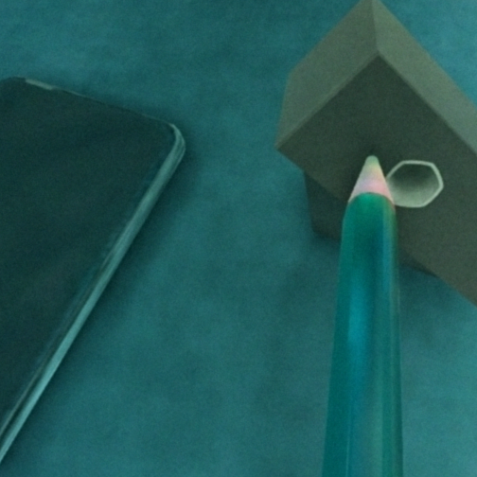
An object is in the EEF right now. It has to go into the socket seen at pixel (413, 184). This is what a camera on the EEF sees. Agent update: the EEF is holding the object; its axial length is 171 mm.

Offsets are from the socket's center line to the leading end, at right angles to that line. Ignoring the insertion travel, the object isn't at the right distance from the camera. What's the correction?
Move it farther from the camera.

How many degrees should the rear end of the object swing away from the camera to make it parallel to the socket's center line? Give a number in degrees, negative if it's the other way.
-1

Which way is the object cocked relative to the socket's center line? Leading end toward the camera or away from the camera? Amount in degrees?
Toward, 1 degree

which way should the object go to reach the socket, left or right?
right

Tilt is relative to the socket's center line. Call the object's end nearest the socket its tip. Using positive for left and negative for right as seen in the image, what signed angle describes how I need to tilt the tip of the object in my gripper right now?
3°
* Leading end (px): (372, 149)
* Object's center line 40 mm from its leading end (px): (365, 361)
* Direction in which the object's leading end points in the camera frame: [0.04, -0.68, 0.74]
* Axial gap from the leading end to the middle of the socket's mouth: 1.2 mm
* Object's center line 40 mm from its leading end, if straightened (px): (387, 356)
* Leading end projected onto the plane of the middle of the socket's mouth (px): (372, 146)
